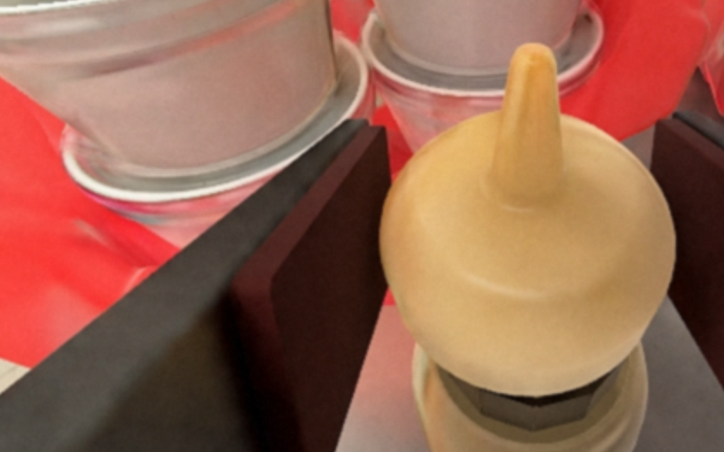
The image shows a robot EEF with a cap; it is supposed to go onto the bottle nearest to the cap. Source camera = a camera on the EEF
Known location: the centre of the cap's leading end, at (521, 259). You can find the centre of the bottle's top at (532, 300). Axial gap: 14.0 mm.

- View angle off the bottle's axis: 29°
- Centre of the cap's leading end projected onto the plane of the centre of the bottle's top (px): (520, 301)
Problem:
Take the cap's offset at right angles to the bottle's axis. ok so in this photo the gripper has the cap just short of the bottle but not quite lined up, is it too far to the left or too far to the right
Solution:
too far to the left
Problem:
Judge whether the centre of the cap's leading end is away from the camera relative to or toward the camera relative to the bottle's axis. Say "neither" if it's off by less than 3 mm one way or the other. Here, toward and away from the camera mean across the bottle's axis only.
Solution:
neither
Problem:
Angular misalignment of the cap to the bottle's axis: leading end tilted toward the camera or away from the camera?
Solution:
Away
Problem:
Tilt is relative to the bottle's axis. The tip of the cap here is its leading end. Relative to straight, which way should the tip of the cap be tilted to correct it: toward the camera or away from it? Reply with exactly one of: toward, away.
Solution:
toward
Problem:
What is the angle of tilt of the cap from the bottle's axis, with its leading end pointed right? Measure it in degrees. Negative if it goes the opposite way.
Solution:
-1
